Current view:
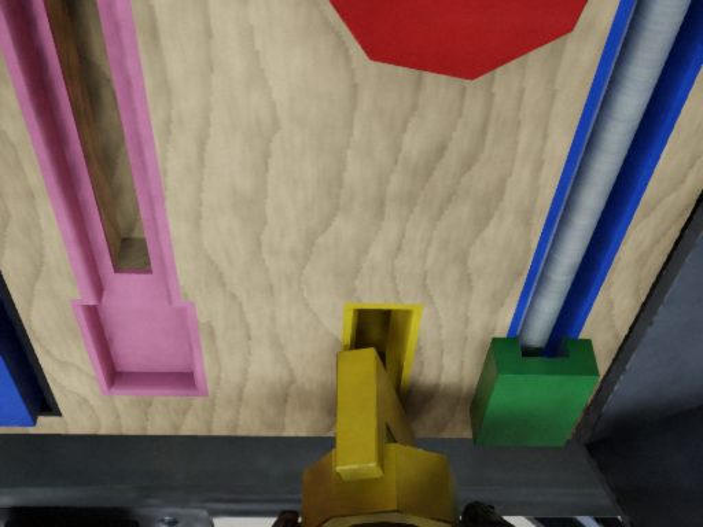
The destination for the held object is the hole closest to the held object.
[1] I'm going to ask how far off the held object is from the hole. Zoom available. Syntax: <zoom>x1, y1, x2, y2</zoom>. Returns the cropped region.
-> <zoom>260, 187, 600, 527</zoom>
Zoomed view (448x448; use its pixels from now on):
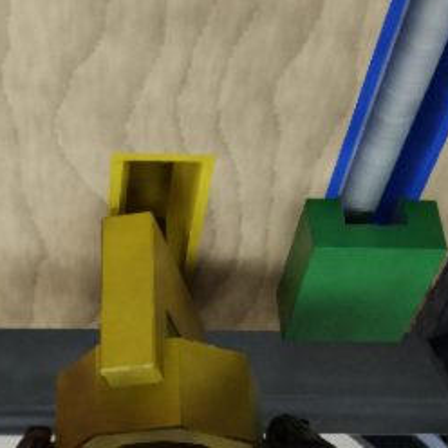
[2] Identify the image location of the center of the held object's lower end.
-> [157, 275]
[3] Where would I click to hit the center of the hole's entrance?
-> [152, 243]
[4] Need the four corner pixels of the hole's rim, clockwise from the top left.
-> [126, 162], [200, 163], [173, 310], [112, 309]
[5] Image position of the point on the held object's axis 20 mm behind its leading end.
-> [160, 408]
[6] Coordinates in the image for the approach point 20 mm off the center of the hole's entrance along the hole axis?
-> [157, 373]
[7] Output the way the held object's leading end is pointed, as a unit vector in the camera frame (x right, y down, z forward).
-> [0.00, -0.80, 0.60]
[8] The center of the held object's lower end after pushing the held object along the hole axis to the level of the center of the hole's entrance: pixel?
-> [156, 265]
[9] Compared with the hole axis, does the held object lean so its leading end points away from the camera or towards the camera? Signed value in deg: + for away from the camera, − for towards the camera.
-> -2
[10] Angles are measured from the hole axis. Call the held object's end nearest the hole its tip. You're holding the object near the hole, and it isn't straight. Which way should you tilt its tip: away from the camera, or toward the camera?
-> away
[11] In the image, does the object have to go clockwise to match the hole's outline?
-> Yes.
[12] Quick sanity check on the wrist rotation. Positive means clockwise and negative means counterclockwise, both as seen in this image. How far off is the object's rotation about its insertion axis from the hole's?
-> -18°
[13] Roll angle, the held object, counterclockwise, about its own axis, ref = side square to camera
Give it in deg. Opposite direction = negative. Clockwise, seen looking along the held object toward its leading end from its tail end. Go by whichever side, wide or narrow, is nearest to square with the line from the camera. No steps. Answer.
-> +13
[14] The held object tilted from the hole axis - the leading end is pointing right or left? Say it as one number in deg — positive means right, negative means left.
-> +1
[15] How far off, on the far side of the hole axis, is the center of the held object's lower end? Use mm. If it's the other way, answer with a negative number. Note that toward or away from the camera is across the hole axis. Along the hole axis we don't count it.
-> +6.0
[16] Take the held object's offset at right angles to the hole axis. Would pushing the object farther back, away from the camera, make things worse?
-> Yes
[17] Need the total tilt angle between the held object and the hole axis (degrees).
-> 2 degrees
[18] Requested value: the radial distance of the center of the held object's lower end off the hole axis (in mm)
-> 6.0 mm
